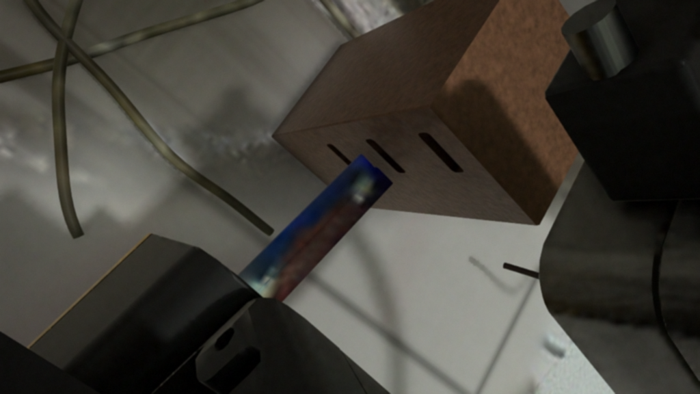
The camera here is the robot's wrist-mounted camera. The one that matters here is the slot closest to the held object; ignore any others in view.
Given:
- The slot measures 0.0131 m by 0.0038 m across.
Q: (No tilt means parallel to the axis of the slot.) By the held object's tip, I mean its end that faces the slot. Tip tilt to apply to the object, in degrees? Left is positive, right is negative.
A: +10°

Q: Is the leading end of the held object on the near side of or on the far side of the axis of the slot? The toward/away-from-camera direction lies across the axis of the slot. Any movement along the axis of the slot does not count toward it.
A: far side

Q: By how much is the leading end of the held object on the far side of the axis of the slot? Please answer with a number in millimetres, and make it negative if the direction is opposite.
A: +2

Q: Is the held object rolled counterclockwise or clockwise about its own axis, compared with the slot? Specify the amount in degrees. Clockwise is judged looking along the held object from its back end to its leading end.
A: 8 degrees counterclockwise

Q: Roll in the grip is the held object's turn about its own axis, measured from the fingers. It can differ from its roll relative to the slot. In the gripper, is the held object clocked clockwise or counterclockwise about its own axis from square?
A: counterclockwise

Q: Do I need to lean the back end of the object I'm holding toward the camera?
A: Yes.
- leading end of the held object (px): x=377, y=167
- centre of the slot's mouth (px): x=385, y=156
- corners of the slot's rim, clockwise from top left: x=364, y=139, x=372, y=138, x=407, y=173, x=398, y=173
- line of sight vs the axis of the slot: 68 degrees
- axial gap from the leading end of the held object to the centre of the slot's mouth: 3 mm
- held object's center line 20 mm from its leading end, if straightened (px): x=333, y=233
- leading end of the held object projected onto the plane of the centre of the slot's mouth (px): x=383, y=158
